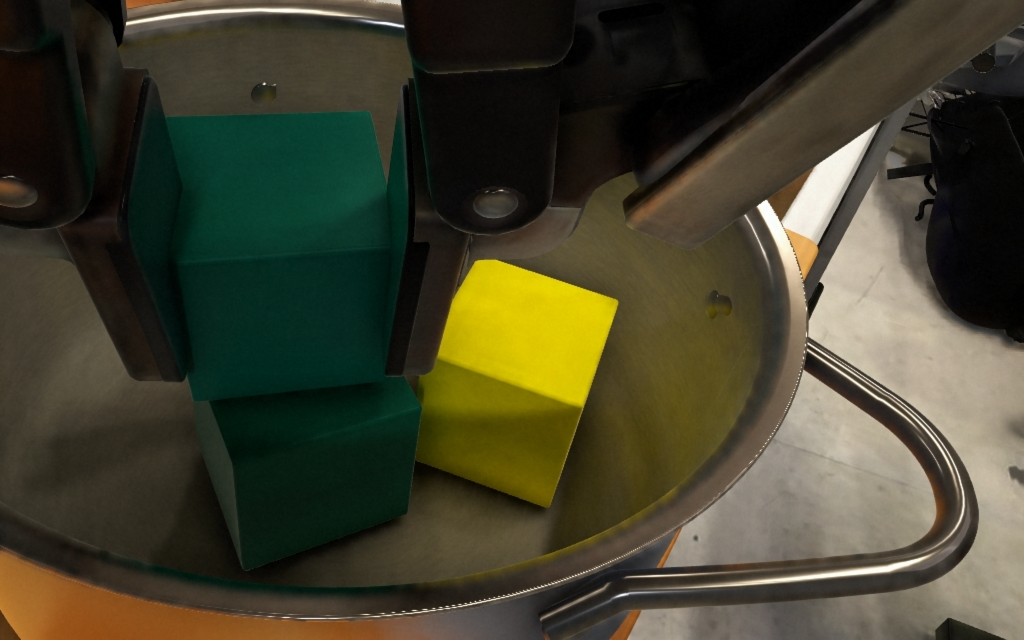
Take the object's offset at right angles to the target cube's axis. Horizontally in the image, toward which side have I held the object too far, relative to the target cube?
The left.
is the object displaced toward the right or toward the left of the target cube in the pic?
toward the left
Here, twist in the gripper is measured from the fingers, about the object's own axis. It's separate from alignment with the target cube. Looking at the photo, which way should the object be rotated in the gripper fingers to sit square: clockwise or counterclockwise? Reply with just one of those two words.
clockwise
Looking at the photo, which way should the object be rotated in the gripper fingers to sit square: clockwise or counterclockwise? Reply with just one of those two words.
clockwise
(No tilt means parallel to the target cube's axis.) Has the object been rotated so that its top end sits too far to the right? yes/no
no
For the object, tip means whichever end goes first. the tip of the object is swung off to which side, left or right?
right
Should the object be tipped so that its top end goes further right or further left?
right
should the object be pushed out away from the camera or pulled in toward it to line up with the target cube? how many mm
pulled in toward the camera, 7.4 mm
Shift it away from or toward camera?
Toward
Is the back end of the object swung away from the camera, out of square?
No
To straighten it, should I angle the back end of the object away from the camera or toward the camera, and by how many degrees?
Away from the camera, 6 degrees
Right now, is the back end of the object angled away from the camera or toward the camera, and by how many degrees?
Toward the camera, 6 degrees
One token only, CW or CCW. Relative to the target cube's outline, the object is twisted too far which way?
CW
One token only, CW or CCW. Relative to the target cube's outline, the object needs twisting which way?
CCW
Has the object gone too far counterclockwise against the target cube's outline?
No
